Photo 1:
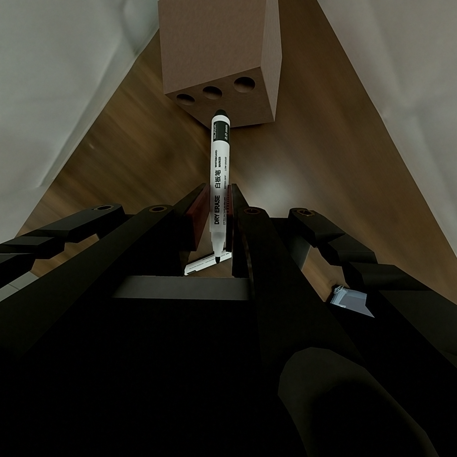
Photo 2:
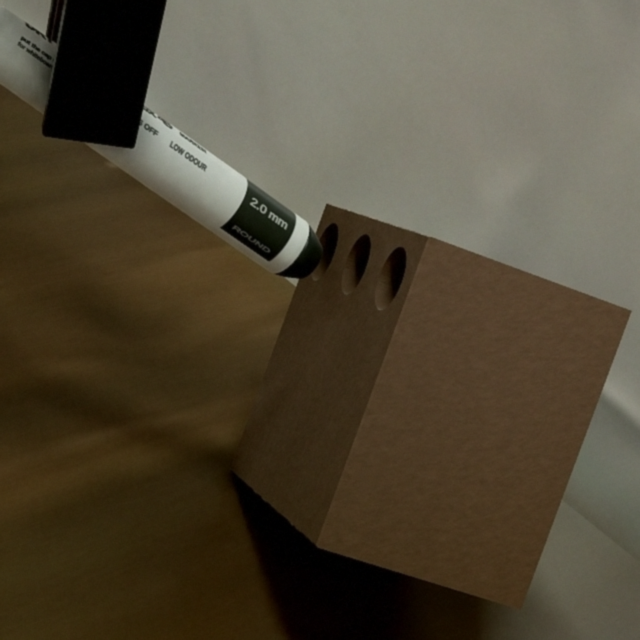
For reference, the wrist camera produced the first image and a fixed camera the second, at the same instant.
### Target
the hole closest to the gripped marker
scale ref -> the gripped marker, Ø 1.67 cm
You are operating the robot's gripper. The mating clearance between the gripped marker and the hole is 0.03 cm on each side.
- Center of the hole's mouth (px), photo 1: (212, 93)
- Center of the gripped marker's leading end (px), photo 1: (221, 113)
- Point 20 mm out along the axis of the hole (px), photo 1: (212, 119)
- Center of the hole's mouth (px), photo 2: (355, 264)
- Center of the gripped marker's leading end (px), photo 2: (310, 262)
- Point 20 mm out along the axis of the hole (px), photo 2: (290, 240)
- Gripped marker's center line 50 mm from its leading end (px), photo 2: (166, 161)
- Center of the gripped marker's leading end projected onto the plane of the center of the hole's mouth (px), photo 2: (359, 280)
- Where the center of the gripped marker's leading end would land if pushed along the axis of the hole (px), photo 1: (221, 94)
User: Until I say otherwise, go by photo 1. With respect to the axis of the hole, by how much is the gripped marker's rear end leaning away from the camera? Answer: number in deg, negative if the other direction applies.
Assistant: -16
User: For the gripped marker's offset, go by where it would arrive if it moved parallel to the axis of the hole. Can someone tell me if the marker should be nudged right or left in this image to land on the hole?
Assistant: It should be nudged left.
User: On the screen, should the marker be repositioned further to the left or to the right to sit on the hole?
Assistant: It should be repositioned further to the left.
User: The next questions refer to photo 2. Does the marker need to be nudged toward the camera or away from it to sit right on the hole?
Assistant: Away from it
